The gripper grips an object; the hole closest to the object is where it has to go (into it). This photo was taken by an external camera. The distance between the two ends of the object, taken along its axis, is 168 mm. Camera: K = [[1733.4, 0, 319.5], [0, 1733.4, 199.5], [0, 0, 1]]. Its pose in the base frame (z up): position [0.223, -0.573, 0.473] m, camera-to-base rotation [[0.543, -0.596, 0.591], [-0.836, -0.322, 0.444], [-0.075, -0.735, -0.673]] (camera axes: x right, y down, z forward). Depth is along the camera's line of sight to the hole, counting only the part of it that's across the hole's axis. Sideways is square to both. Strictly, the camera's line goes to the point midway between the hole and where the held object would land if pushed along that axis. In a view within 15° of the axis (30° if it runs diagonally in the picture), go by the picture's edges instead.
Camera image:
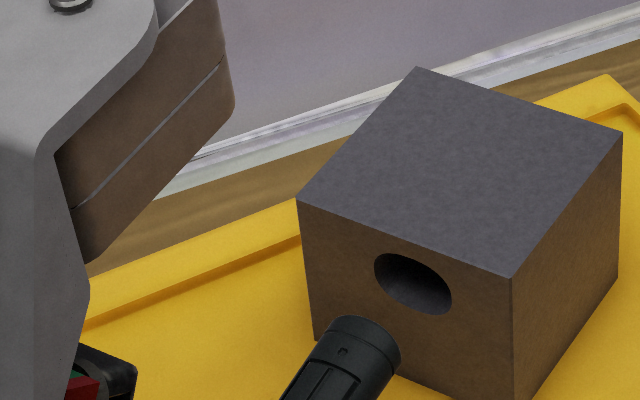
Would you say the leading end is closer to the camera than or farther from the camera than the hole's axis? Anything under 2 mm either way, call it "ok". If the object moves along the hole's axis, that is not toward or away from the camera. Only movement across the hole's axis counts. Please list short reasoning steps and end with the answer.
Leading end at x=372, y=335, hole at x=412, y=284
Gap along the axis ≈ 21.5 mm
Pushed straight in, it lands at x=420, y=275
Its miss has a component of 11.6 px closer to the camera
Scale that way ≈ 2.53 px/mm
Offset = 11.6 / 2.53 = 4.6 mm
So: closer
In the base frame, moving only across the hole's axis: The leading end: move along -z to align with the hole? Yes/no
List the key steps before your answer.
Move right ≈ -0.2 mm, along [0.00, -0.88, -0.47]
Move farther from the camera ≈ 4.6 mm, along [0.00, 0.47, -0.88]
z: -0.2 × -0.47 + 4.6 × -0.88 = -4.0 mm
So: yes
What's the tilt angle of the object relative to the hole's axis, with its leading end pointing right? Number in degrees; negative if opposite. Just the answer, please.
-4
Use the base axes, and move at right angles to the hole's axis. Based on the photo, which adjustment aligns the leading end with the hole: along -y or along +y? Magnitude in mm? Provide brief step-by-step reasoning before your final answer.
Move right ≈ -0.2 mm, along [0.00, -0.88, -0.47]
Move farther from the camera ≈ 4.6 mm, along [0.00, 0.47, -0.88]
y: -0.2 × -0.88 + 4.6 × 0.47 = 2.3 mm
So: +y, 2.3 mm
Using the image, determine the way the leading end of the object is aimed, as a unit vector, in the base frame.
[0.99, 0.01, 0.13]
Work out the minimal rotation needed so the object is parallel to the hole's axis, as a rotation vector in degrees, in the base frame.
[0, 7, 0]
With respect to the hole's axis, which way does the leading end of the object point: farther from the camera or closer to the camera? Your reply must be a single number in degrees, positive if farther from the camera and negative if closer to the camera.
-6
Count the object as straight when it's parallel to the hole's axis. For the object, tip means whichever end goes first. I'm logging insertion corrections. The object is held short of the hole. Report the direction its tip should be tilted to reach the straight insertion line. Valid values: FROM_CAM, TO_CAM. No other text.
FROM_CAM
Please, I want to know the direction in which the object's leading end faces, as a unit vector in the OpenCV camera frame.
[0.52, -0.69, 0.50]
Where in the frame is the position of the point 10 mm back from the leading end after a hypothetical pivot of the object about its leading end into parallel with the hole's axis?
x=348, y=363
